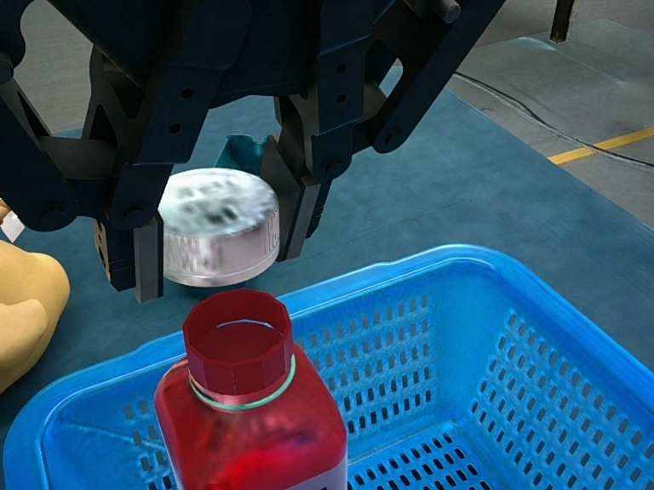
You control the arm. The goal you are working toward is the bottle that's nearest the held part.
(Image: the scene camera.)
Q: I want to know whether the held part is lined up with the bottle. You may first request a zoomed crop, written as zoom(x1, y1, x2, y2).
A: zoom(90, 110, 390, 410)
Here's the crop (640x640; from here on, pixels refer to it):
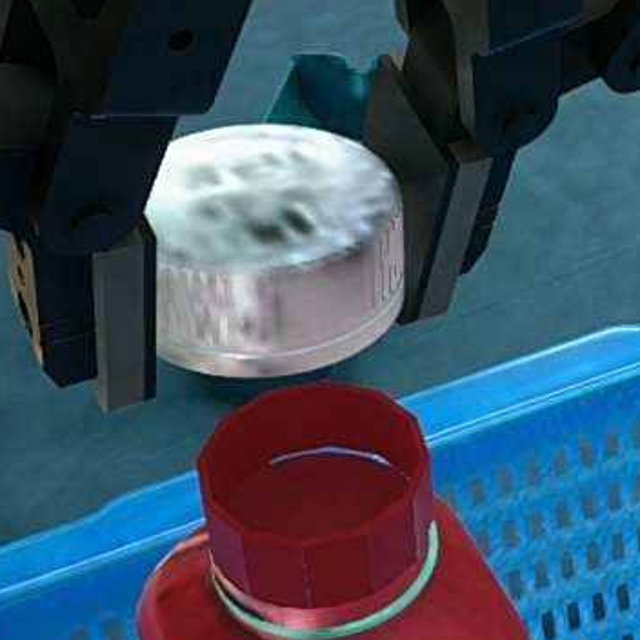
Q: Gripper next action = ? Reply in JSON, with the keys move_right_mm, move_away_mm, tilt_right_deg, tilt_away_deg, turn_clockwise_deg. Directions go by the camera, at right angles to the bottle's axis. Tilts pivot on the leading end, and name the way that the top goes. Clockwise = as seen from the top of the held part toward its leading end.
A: {"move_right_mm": 3.7, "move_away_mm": -12.0, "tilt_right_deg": -3, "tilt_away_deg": -2, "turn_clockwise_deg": 0}
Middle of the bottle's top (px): (313, 458)
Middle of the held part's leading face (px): (263, 289)
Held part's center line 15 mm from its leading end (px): (257, 200)
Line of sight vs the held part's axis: 54.7°
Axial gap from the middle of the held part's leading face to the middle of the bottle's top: 23.0 mm
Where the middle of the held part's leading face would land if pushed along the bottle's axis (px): (281, 408)
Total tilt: 3.9°
